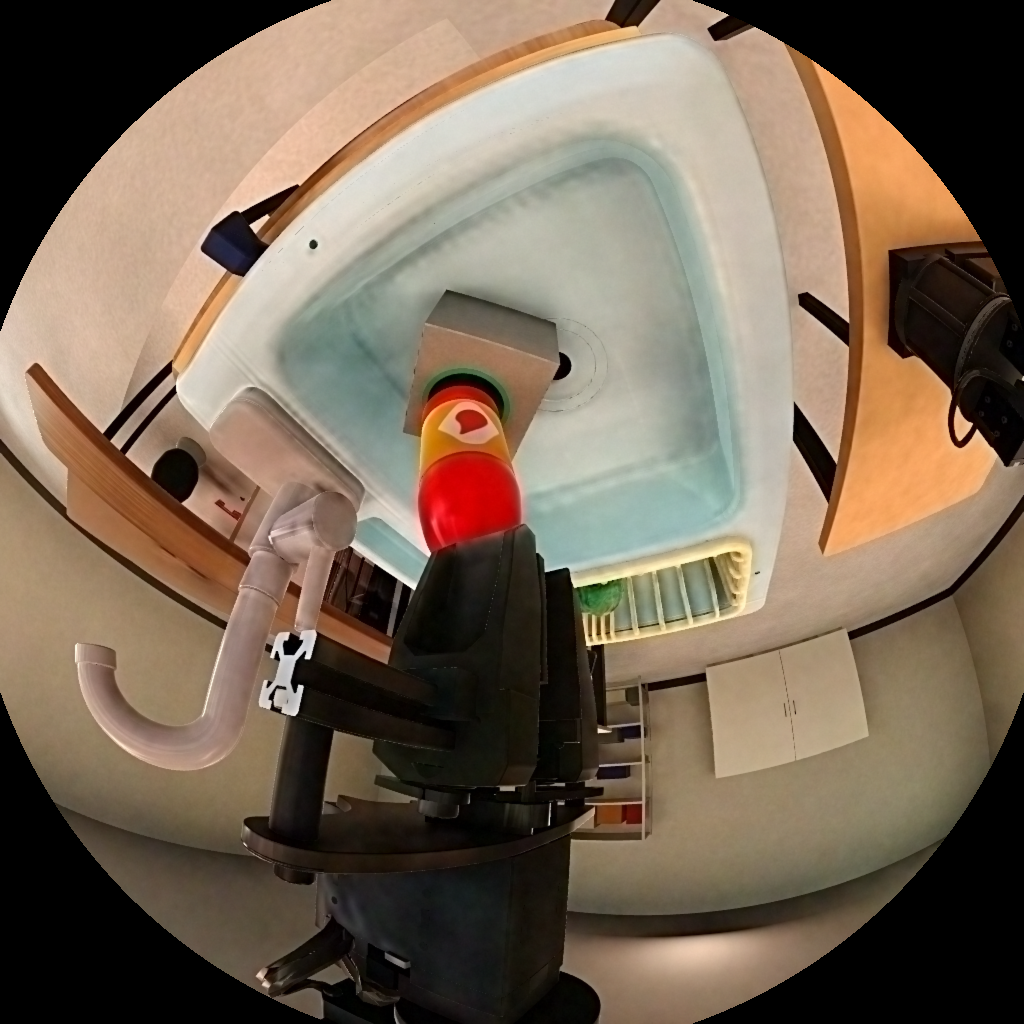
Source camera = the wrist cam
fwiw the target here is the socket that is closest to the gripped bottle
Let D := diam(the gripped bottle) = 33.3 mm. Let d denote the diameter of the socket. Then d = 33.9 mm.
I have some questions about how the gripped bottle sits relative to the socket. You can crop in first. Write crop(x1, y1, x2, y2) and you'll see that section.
crop(330, 260, 600, 530)
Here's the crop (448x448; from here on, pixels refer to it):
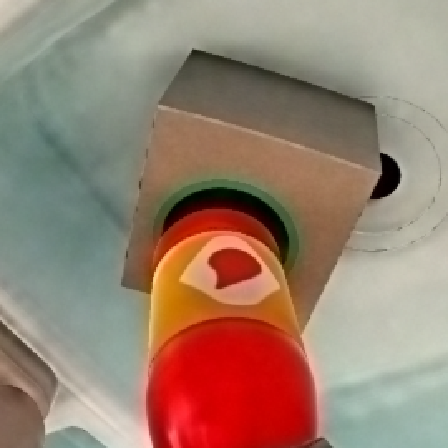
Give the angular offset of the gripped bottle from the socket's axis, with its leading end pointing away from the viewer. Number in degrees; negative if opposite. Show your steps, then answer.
Leading end at [216, 263]
50 mm back along its center line: [229, 388]
If it were straight, that would be at [180, 412]
The difference has a component of 27.5 px toward the viewer
At about 3.1 px/mm, that's 27.5 / 3.1 = 8.9 mm
Its rear end leans asin(8.9 / 50) = 10° that way, so its leading end points away from the viewer
So: 10
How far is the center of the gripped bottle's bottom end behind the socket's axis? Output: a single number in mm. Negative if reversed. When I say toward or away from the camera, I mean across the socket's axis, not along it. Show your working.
Leading end at [216, 263], socket at [224, 243]
Gap along the axis ≈ 4.8 mm
Pushed straight in, it lands at [219, 252]
Its miss has a component of 10.6 px away from the viewer
Scale that way ≈ 2.98 px/mm
Offset = 10.6 / 2.98 = 3.6 mm
So: 3.6
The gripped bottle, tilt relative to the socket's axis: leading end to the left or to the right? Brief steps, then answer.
Leading end at [216, 263]
50 mm back along its center line: [229, 388]
If it were straight, that would be at [180, 412]
The difference has a component of 41.9 px to the right
At about 4.93 px/mm, that's 41.9 / 4.93 = 8.5 mm
Its rear end leans asin(8.5 / 50) = 10° that way, so its leading end points to the left
So: left
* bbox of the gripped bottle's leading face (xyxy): [153, 206, 278, 315]
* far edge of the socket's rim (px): [212, 289]
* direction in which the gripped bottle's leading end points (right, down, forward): [-0.16, -0.69, 0.70]
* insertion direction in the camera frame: [0.05, -0.78, 0.62]
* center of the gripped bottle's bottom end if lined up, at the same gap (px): [221, 253]
